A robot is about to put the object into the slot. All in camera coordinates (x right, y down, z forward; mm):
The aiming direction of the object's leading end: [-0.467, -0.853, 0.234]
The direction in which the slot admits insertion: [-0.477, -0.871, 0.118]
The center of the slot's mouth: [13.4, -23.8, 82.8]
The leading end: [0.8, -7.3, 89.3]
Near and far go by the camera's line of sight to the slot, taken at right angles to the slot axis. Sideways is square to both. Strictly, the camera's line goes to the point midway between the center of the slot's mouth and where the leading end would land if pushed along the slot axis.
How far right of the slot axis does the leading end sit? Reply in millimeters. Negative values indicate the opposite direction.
-20

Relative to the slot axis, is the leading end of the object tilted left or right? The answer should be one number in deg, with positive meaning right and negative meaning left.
-1.1

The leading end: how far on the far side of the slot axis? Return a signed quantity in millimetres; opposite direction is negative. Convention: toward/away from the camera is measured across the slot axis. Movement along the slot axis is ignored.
4

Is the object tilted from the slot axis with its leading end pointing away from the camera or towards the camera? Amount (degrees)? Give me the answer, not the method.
Away, 6.7°
